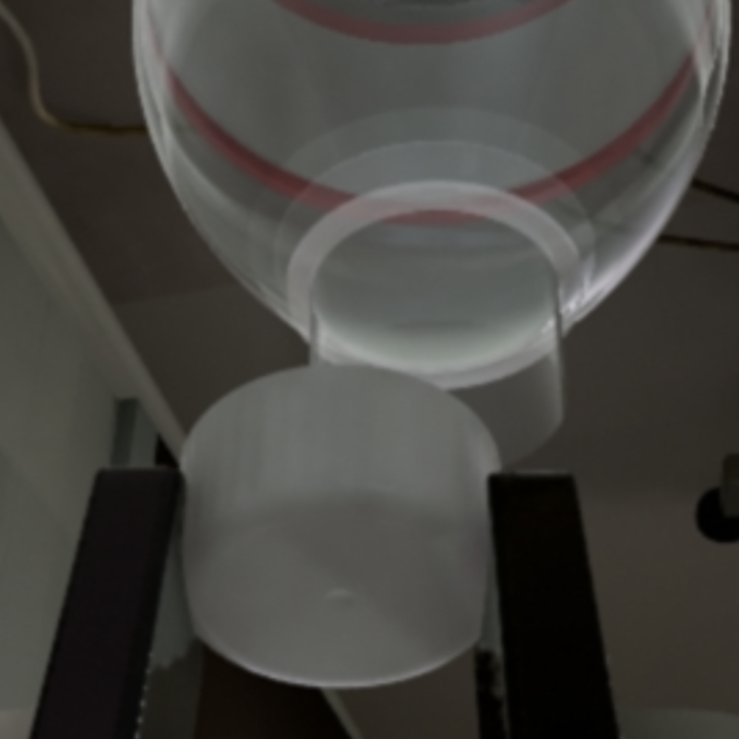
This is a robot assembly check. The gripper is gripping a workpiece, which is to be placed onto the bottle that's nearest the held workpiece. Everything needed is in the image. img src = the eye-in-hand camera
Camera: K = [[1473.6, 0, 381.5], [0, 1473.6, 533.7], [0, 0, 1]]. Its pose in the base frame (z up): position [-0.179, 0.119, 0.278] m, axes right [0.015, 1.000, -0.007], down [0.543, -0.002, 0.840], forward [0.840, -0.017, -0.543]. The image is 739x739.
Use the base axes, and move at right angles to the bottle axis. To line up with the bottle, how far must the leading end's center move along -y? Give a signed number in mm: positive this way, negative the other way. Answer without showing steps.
-8
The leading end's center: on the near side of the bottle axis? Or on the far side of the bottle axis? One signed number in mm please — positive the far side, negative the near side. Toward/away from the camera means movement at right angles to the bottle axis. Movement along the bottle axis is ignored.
-3
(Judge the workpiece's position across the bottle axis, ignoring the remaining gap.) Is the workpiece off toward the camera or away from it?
toward
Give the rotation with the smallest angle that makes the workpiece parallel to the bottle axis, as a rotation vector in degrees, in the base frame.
[1, 7, 0]
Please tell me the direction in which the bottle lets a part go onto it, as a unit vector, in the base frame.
[0.00, 0.00, -1.00]
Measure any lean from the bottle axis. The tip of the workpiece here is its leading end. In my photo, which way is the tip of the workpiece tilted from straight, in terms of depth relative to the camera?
Away from the camera
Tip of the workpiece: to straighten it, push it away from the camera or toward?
Toward
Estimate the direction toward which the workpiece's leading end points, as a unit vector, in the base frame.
[0.12, -0.02, -0.99]
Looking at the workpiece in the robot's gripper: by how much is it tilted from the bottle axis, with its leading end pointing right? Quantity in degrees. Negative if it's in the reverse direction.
-1
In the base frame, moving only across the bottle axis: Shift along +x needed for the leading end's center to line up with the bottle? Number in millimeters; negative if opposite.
4
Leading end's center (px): (340, 480)
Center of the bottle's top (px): (434, 300)
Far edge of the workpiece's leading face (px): (344, 579)
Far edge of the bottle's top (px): (431, 393)
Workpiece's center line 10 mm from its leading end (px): (339, 572)
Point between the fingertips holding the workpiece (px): (339, 566)
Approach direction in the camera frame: [0.01, -0.84, 0.54]
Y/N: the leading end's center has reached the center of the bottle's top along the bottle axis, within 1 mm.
No
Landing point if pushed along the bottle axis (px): (346, 275)
